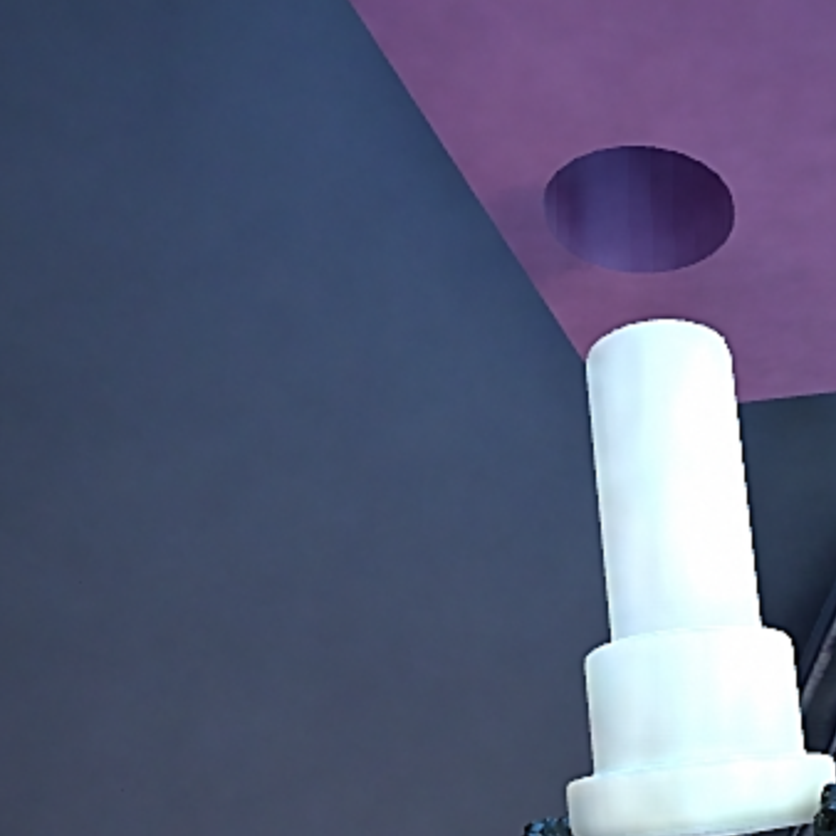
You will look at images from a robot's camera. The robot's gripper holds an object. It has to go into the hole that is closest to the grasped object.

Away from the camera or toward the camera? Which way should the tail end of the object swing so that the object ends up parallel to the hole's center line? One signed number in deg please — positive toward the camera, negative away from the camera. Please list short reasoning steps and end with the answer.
If it were straight, the object would be seen about 61° from end-on
It's seen about 62° from end-on
Its tail end leans 62 - 61 = 1° away from the camera, so its leading end points toward the camera
Answer: +1
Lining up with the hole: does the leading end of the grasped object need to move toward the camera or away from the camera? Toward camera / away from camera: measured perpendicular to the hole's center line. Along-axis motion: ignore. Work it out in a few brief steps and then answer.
Leading end at [657, 353], hole at [639, 215]
Gap along the axis ≈ 17.5 mm
Pushed straight in, it lands at [654, 202]
Its miss has a component of 13.2 px toward the camera
Scale that way ≈ 6.14 px/mm
Offset = 13.2 / 6.14 = 2.1 mm
Answer: Away
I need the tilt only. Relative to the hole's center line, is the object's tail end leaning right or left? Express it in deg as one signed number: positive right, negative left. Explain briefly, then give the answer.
Leading end at [657, 353]
30 mm back along its center line: [686, 630]
If it were straight, that would be at [662, 629]
The difference has a component of 23.5 px right
At about 9.87 px/mm, that's 23.5 / 9.87 = 2.4 mm
Its tail end leans asin(2.4 / 30) = 5° that way, so its leading end points left
Answer: +5
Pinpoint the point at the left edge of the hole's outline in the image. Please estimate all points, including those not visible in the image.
[542, 213]
